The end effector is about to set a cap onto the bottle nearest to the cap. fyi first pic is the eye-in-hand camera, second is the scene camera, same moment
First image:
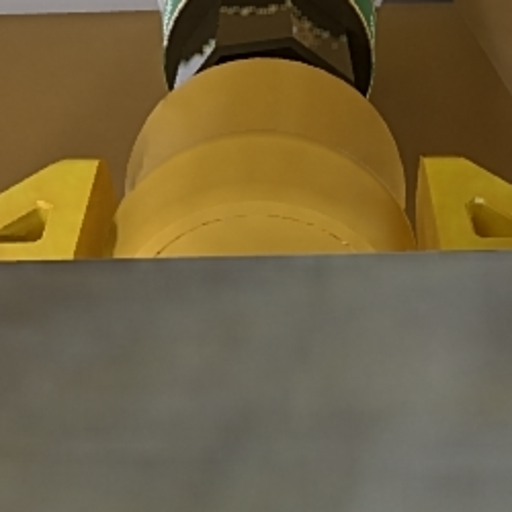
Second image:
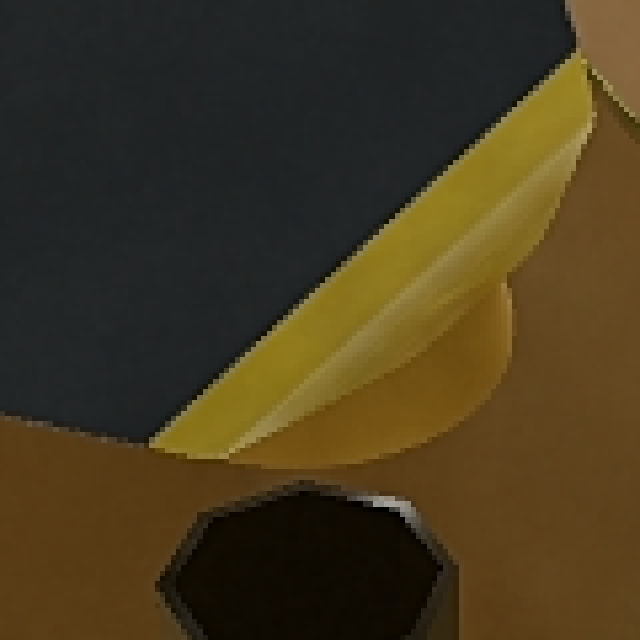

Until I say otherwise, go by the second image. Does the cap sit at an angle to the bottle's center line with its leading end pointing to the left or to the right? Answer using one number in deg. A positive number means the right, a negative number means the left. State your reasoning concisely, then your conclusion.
Leading end at x=320, y=346
10 mm back along its center line: x=309, y=251
If it were straight, that would be at x=316, y=251
The difference has a component of 7.0 px to the left
At about 11.91 px/mm, that's 7.0 / 11.91 = 0.6 mm
Its tail end leans asin(0.6 / 10) = 3° that way, so its leading end points to the right
=> 3
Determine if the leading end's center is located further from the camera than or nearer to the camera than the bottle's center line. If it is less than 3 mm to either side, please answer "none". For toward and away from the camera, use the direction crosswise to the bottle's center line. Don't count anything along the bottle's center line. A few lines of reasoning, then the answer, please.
The second image: leading end at x=320, y=346, bottle at x=308, y=575
The first image: leading end at x=267, y=186, bottle at x=268, y=130
Let g be the gap along the axis, d the offset away from the second image's camera, and s the offset to the right in the second image
s ≈ 2.0 mm
In the second image it looks 19.9 mm out along the axis: 0.75 g + 0.67 d = 19.9
In the first image it looks 0.0 mm across the axis (right is positive): -0.97 d + 0.23 s = 0.0
Solving: g = 26.1 mm, d = 0.5 mm
=> none
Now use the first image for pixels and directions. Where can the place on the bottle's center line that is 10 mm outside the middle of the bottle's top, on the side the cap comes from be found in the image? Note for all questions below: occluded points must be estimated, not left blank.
x=267, y=155
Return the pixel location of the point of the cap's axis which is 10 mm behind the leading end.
x=265, y=223
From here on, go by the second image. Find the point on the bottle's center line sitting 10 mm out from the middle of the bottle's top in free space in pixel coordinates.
x=304, y=494
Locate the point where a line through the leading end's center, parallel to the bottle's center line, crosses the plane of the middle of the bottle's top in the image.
x=330, y=570
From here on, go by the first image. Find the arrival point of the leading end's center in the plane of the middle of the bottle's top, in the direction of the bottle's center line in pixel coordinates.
x=268, y=116
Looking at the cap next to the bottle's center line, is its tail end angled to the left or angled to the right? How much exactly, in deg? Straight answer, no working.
1° left
